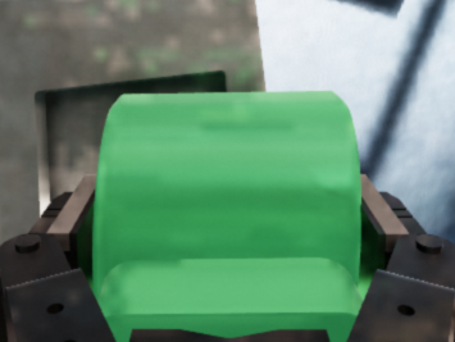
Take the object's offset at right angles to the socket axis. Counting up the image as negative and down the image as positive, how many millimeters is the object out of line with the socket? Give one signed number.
+2 mm
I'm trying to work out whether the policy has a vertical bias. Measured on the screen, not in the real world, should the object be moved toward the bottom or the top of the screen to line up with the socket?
Top
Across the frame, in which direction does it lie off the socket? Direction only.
right
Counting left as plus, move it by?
30 mm
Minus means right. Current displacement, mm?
-30 mm
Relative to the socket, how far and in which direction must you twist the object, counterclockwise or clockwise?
Twist it 5° counterclockwise.
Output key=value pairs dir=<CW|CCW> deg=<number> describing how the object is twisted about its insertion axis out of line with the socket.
dir=CW deg=5
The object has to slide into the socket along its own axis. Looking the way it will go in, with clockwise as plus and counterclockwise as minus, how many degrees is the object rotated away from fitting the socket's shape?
+5°
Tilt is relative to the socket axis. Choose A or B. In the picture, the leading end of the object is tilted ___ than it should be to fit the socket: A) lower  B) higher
B
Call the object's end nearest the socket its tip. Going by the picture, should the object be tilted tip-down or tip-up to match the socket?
tip-down
